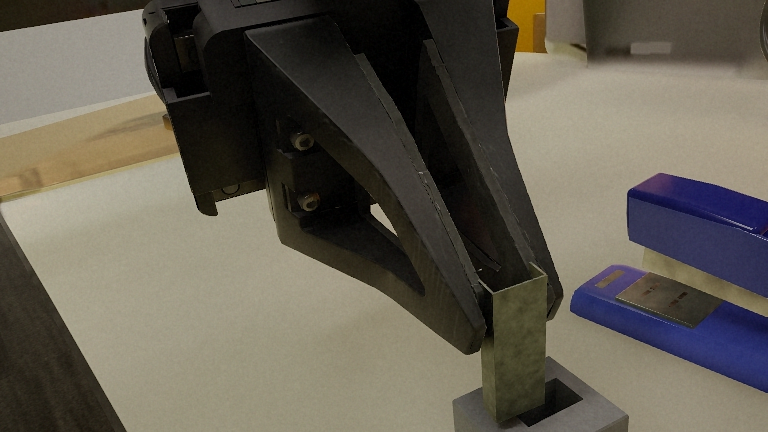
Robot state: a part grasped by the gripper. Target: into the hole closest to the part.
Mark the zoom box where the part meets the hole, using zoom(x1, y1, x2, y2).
zoom(340, 132, 640, 432)
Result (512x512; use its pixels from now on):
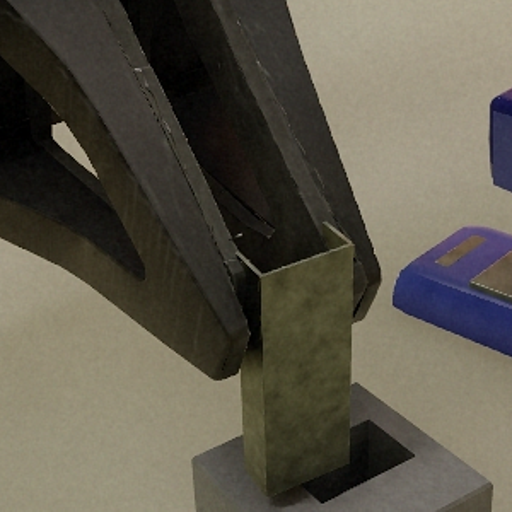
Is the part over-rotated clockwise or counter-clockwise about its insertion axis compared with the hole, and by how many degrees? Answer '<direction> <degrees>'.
clockwise 5
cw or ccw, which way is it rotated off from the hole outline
cw
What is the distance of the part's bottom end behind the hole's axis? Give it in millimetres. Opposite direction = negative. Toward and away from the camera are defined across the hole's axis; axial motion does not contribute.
-5.5
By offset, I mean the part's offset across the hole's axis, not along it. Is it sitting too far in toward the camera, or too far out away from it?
Too far in toward the camera
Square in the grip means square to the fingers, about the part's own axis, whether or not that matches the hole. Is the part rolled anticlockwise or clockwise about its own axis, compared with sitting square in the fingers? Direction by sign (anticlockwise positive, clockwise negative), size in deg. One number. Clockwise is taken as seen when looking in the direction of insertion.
-1
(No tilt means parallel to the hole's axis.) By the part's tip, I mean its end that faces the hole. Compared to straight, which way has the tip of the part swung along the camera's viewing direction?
Away from the camera
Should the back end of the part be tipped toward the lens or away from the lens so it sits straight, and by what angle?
Away from the lens, 5°
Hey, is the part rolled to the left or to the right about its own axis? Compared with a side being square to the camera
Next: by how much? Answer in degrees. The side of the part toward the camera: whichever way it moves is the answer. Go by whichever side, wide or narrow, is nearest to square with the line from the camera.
right, 32°
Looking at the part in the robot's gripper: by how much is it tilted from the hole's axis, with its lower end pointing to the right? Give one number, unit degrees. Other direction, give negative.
-1
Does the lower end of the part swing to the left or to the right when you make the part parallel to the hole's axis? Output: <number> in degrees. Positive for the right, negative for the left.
+1
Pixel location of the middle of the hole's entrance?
(346, 459)
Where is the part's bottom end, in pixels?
(297, 466)
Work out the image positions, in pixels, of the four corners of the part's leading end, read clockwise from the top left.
(244, 469), (325, 436), (349, 463), (267, 498)
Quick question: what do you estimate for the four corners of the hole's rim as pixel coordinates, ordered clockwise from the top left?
(277, 462), (368, 419), (416, 455), (321, 504)
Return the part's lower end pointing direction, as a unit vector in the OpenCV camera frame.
[0.11, 0.88, 0.47]
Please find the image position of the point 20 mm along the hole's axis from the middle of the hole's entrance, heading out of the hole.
(345, 333)
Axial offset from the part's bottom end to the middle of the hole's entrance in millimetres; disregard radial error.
3.2 mm
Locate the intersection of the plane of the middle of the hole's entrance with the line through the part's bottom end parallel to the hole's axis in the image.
(297, 485)
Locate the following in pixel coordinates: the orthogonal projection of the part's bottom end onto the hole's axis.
(346, 440)
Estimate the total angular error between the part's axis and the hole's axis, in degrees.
5°
